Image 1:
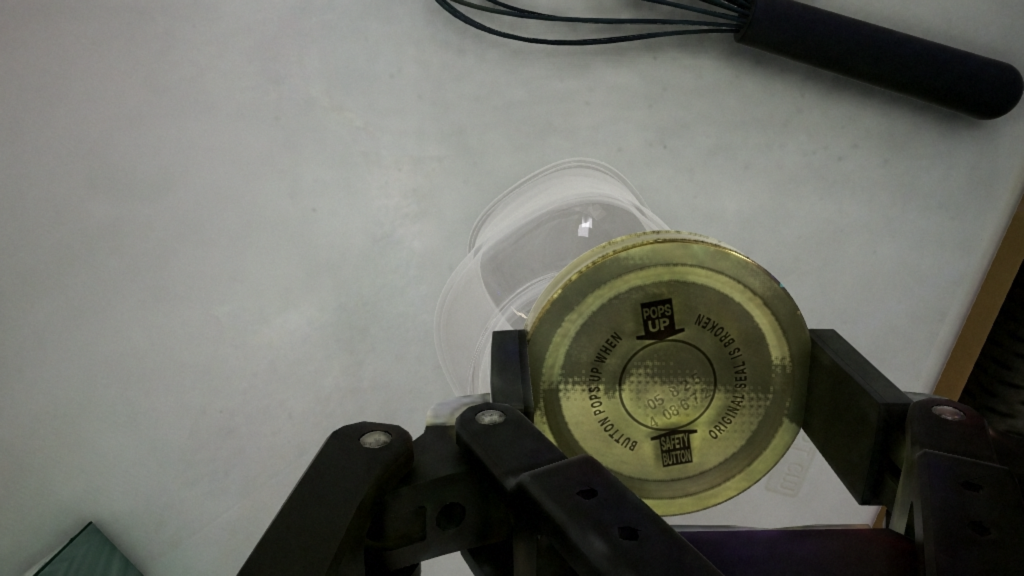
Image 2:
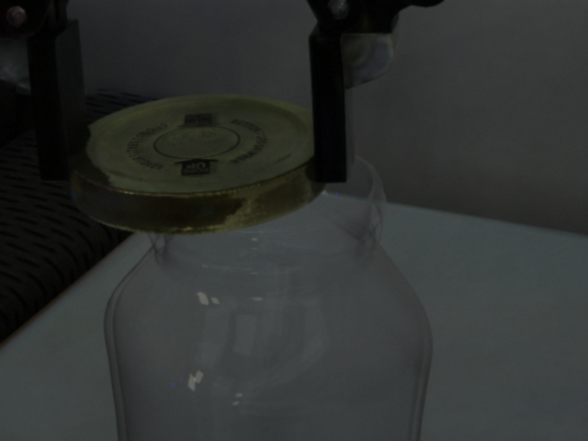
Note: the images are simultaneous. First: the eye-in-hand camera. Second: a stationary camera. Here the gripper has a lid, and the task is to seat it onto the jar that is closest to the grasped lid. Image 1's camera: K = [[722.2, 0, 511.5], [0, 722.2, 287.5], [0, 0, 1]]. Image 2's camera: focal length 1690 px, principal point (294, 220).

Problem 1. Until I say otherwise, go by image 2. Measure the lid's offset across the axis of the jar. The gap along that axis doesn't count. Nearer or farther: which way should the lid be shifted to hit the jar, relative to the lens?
Farther
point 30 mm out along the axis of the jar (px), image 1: (603, 462)
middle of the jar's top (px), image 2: (263, 179)
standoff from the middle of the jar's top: 4 mm
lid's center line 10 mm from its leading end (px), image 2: (198, 142)
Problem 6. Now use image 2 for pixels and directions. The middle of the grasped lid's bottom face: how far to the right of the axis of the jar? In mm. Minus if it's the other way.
-16
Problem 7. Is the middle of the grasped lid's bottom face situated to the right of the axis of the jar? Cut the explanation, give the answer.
no
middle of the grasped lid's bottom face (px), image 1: (656, 368)
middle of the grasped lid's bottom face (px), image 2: (201, 179)
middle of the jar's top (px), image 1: (592, 401)
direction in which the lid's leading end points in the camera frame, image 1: [-0.02, -0.26, 0.97]
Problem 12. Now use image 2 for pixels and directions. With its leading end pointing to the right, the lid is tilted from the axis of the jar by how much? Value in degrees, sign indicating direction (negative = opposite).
+3
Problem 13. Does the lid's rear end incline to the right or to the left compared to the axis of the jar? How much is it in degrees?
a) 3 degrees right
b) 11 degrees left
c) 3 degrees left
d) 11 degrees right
c
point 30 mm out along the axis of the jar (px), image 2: (262, 69)
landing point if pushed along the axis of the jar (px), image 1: (654, 362)
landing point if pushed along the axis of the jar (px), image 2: (201, 192)
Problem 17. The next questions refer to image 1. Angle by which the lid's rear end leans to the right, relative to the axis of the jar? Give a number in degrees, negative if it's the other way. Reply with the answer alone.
+3
